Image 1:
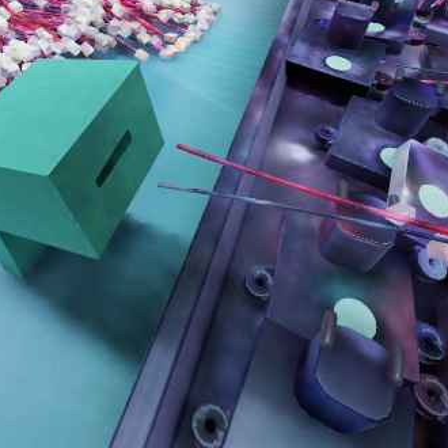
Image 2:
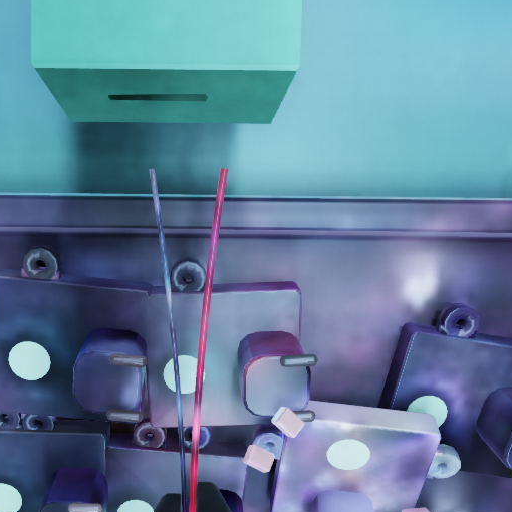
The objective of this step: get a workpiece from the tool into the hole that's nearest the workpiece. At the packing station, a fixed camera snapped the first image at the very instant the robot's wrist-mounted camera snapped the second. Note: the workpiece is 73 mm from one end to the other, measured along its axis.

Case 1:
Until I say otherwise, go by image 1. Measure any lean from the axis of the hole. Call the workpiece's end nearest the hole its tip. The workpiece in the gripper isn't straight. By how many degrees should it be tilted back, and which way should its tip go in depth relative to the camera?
8°, tip away from the camera
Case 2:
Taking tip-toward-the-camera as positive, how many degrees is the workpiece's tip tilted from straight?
8 degrees
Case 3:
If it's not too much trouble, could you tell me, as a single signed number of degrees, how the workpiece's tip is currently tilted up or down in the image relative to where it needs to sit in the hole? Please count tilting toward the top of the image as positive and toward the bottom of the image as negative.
+6°
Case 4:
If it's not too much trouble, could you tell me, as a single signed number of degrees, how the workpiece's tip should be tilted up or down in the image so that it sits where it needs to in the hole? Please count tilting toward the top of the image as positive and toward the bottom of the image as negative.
-6°
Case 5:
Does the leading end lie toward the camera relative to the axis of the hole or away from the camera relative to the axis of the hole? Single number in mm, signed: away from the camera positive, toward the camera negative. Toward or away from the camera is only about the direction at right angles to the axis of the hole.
+6.9
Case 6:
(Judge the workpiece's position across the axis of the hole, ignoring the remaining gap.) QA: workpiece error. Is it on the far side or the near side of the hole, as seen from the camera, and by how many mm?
Far side, 6.9 mm
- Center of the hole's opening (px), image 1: (114, 157)
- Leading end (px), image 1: (167, 164)
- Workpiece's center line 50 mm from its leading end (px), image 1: (432, 234)
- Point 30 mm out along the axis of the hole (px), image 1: (256, 179)
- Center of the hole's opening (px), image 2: (157, 97)
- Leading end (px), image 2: (188, 167)
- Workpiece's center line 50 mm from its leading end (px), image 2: (186, 458)
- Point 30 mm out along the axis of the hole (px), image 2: (155, 299)
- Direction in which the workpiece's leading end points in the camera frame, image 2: [0.00, -0.97, -0.25]
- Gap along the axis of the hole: 9.1 mm
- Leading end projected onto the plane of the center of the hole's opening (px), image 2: (189, 108)
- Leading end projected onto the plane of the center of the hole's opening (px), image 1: (131, 158)
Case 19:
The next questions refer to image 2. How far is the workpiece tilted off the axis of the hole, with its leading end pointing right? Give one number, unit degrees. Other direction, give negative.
-1
